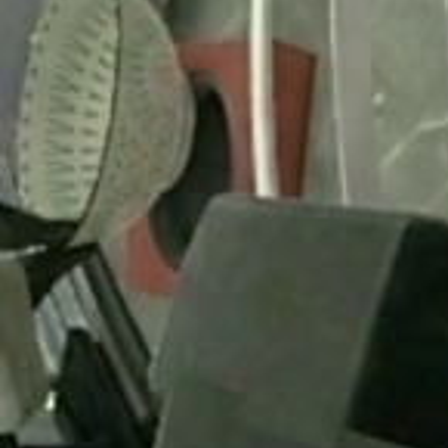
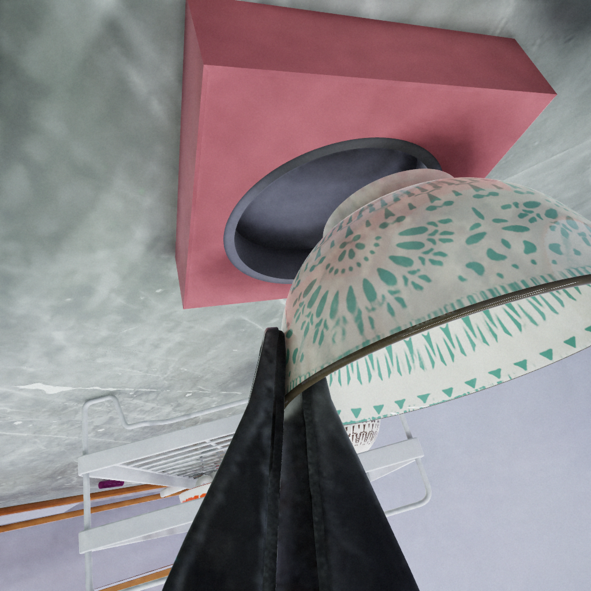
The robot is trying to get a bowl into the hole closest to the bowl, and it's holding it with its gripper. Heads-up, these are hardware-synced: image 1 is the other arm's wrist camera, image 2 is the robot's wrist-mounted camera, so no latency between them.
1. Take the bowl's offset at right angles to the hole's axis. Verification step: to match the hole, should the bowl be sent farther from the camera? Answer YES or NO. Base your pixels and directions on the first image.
NO
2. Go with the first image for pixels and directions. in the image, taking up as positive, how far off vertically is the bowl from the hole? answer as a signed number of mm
+15.3 mm
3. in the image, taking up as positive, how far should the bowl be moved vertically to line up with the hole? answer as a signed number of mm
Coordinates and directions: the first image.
-15.3 mm
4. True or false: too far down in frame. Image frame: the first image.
False
